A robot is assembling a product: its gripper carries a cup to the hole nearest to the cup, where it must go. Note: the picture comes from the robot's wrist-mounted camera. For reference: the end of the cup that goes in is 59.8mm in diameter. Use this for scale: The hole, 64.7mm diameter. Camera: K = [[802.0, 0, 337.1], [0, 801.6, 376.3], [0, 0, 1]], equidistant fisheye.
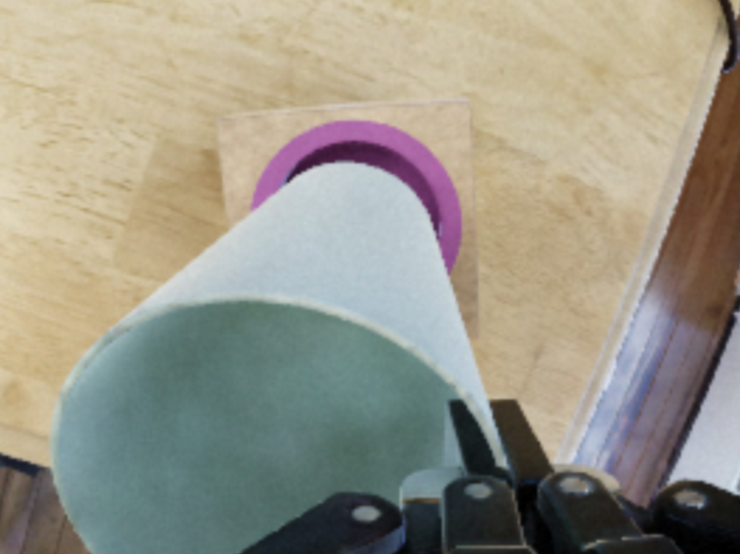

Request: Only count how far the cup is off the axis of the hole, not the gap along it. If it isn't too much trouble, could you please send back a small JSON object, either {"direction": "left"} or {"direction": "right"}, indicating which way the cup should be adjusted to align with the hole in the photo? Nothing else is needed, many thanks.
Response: {"direction": "left"}

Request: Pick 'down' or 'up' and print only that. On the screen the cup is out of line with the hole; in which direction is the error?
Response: up

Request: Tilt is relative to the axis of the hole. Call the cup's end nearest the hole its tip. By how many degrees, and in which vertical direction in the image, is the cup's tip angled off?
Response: 9° up

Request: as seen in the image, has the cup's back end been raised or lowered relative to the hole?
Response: it's been lowered.
